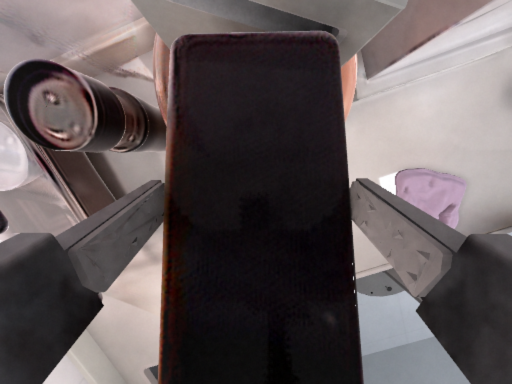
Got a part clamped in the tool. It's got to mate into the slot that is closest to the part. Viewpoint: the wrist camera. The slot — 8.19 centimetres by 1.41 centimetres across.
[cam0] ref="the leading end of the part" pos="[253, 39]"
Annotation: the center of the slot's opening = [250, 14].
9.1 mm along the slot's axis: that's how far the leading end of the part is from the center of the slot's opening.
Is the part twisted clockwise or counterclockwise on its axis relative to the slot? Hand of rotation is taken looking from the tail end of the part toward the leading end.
Counterclockwise
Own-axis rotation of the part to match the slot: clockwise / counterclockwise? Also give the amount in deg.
Clockwise, 4°
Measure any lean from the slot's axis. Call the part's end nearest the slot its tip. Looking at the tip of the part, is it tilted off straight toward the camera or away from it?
Away
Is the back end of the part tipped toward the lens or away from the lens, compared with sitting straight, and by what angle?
Toward the lens, 21°
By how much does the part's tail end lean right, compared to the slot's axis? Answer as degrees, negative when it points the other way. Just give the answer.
10
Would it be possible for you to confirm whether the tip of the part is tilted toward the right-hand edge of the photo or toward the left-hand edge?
It is tilted toward the left-hand edge.
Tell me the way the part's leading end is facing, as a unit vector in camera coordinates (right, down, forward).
[-0.02, -0.99, 0.10]
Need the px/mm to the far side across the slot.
1.7
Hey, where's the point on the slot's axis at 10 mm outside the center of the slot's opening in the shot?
[246, 39]
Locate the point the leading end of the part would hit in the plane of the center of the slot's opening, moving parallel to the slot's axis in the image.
[258, 17]
